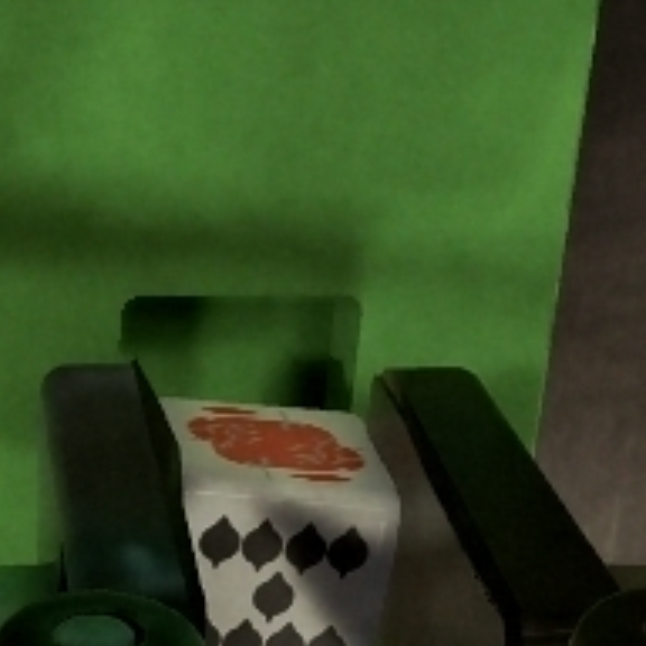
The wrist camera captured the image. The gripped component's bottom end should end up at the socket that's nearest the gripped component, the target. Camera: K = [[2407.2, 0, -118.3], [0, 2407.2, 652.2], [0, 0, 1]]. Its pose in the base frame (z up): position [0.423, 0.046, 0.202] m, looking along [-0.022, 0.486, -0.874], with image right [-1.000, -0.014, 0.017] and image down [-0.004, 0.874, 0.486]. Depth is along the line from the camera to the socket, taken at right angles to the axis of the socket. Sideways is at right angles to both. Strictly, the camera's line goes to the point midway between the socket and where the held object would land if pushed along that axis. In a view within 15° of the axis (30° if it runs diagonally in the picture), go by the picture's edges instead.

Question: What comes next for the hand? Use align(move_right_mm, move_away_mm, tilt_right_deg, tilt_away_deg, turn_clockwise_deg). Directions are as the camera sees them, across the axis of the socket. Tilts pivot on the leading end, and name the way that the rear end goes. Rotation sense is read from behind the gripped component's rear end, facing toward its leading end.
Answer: align(2.0, -1.7, 0, 1, -6)
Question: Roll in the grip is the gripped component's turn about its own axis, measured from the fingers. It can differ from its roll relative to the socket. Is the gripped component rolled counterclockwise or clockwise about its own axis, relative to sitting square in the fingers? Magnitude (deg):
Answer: clockwise, 5 deg
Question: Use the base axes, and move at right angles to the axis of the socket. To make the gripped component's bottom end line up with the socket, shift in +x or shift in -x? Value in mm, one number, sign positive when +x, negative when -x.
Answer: -1.2
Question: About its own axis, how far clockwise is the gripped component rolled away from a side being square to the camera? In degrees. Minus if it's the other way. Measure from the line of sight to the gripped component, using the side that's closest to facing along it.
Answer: 27
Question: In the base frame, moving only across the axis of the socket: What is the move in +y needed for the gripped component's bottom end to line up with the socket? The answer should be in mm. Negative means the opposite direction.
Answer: -2.4
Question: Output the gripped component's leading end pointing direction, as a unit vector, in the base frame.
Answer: [0.00, 0.01, -1.00]
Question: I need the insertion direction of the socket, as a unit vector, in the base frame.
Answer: [0.00, 0.00, -1.00]
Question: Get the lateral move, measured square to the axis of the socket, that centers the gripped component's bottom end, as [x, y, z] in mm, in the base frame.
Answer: [-1.2, -2.4, 0.0]
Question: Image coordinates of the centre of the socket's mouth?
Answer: [233, 407]
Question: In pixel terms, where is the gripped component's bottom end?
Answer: [236, 498]
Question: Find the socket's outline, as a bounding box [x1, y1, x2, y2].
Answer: [108, 294, 363, 514]
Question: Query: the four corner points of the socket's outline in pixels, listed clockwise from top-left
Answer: [119, 296], [363, 294], [341, 513], [108, 514]
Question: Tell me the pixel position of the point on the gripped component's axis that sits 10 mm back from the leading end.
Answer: [257, 558]
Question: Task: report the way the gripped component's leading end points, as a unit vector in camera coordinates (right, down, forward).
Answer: [-0.02, -0.48, 0.88]
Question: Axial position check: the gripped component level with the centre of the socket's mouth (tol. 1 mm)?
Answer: no
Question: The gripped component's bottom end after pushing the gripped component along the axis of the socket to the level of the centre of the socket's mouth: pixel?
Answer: [215, 435]
